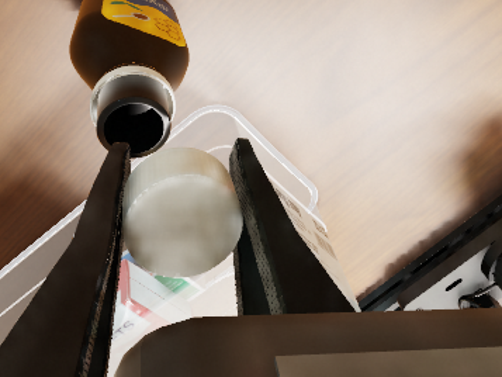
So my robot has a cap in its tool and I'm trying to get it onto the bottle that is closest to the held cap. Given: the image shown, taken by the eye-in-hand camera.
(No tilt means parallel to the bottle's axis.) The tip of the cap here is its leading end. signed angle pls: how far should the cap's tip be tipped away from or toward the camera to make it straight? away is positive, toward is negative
-11°
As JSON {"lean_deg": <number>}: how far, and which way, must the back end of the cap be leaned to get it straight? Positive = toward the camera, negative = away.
{"lean_deg": -11}
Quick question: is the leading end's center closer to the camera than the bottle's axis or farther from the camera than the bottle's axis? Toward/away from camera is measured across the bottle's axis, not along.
farther
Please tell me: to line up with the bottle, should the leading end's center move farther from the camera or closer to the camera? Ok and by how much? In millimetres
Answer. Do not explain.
closer, 3.0 mm
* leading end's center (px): [178, 197]
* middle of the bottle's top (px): [134, 129]
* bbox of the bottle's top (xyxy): [95, 97, 171, 159]
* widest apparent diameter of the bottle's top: 76 px
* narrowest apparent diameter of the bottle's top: 62 px
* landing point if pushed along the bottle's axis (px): [168, 132]
